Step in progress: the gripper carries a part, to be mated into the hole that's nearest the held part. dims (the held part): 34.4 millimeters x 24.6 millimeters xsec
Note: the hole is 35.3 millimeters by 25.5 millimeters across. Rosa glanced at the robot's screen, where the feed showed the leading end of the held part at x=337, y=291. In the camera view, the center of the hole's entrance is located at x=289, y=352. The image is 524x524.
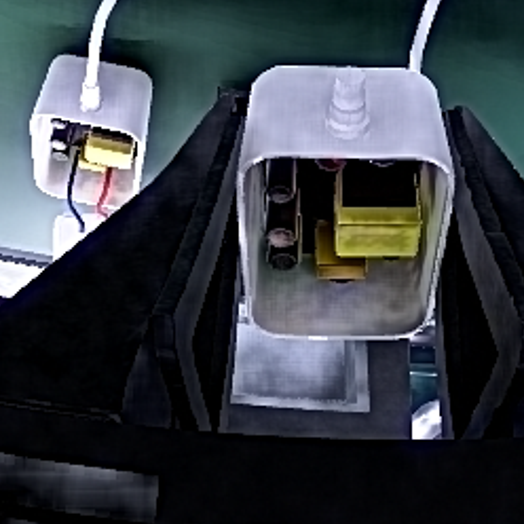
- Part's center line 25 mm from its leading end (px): x=341, y=205
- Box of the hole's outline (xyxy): [217, 301, 356, 403]
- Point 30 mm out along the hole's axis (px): x=306, y=309
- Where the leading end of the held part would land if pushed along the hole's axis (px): x=300, y=372
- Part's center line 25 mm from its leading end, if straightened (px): x=362, y=234
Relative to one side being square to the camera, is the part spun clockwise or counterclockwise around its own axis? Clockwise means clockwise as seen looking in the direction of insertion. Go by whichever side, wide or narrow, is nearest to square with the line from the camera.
Counterclockwise
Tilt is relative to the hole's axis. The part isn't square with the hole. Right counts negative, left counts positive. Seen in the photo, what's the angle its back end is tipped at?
12.4°
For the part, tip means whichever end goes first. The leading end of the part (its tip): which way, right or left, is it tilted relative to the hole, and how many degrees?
Right, 12.4°
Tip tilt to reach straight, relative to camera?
10.7° away from the camera.
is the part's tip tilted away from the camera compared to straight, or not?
no
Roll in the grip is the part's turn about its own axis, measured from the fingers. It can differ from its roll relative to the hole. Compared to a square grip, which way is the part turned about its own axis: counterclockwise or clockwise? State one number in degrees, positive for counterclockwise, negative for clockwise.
1.5
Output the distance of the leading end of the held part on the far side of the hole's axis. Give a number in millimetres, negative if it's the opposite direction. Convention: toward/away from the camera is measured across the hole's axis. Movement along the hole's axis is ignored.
-3.8
